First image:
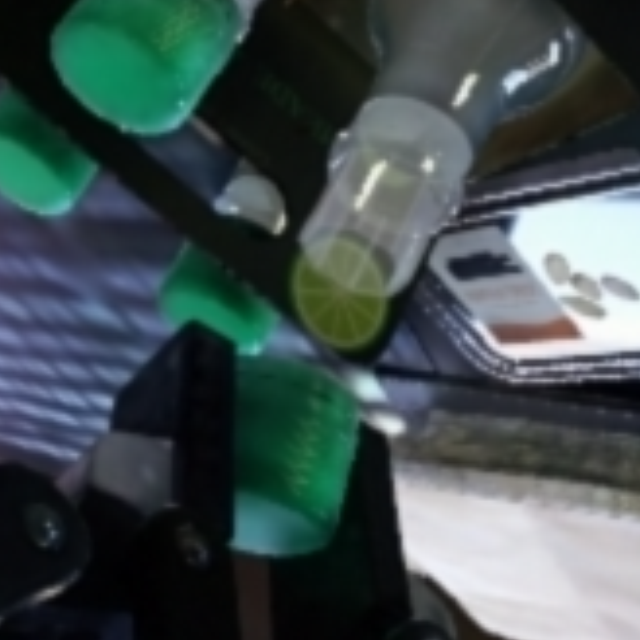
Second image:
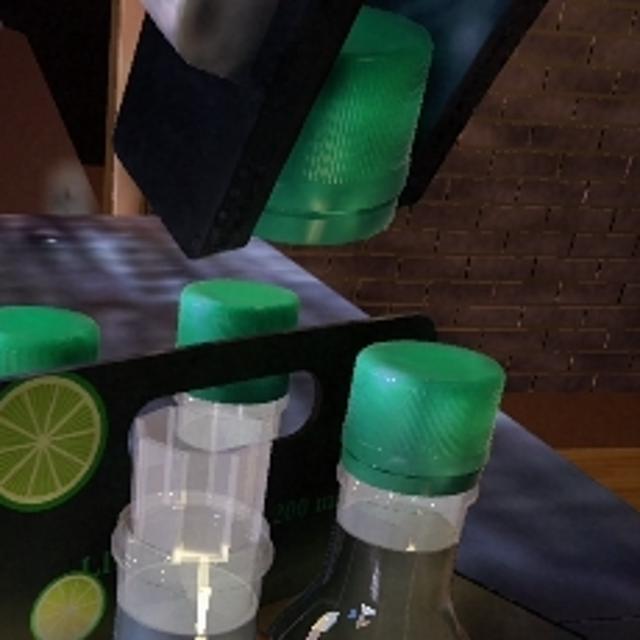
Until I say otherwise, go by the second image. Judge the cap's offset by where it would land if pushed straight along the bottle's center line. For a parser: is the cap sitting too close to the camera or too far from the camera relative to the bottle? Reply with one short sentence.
It is too close to the camera.
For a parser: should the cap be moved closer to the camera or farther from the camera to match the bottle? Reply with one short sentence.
It should be moved farther from the camera.
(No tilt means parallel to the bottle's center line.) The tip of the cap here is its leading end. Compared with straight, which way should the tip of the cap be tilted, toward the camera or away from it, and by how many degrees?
Toward the camera, 13°
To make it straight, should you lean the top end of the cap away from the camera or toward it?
away
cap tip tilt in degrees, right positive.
-2
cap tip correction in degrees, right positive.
2
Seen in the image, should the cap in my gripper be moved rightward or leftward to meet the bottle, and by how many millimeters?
Leftward, 9 mm
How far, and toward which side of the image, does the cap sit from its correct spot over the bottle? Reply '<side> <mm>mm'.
right 9mm
